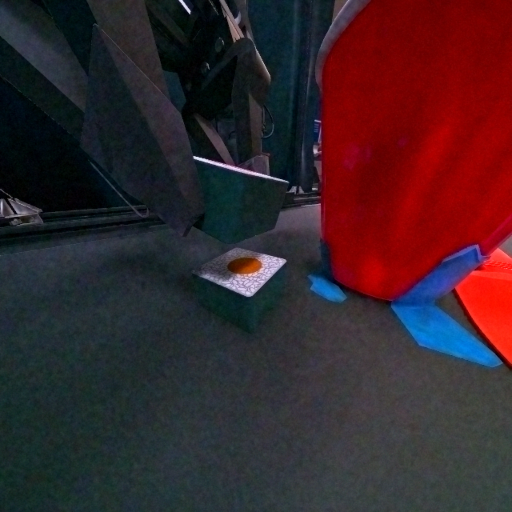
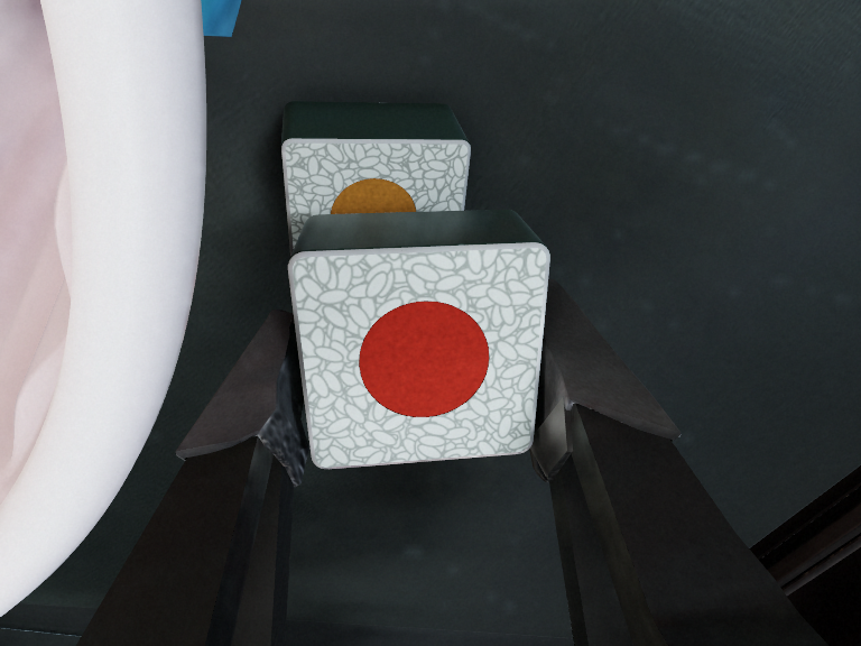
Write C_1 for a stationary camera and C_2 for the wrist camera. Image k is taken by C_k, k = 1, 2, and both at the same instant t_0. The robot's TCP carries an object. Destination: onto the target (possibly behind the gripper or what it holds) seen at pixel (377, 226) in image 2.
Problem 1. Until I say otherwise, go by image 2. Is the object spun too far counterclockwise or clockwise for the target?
Counterclockwise
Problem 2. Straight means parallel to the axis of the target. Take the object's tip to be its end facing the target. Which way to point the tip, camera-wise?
Toward the camera.
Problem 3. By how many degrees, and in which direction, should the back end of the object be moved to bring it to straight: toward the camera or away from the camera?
16°, away from the camera
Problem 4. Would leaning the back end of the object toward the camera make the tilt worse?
Yes
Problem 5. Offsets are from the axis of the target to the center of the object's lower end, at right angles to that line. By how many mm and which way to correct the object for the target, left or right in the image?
4 mm left
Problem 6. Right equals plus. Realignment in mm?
-4 mm
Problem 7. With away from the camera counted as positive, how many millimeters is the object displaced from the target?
5 mm
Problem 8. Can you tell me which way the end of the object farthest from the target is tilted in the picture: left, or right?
Left
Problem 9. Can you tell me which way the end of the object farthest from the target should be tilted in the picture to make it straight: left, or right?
Right
